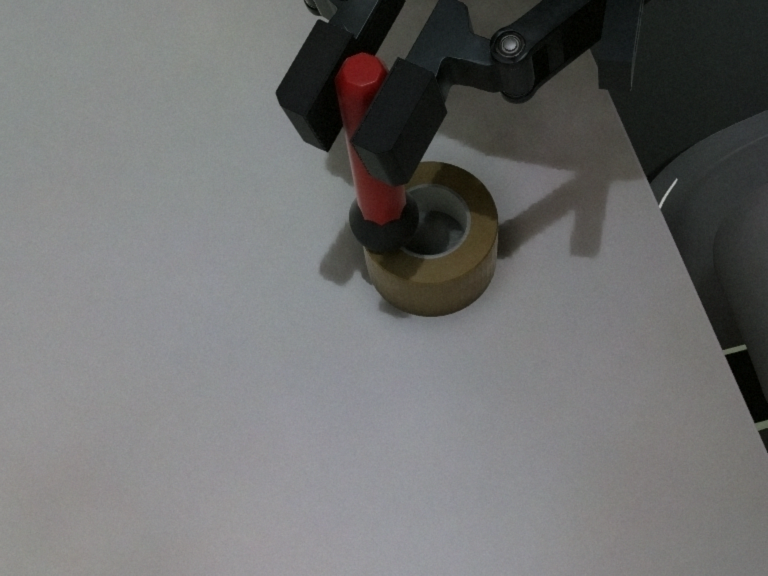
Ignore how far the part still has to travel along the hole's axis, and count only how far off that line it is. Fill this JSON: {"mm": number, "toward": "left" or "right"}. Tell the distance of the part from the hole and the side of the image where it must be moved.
{"mm": 10.1, "toward": "right"}
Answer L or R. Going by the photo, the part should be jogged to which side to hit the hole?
R
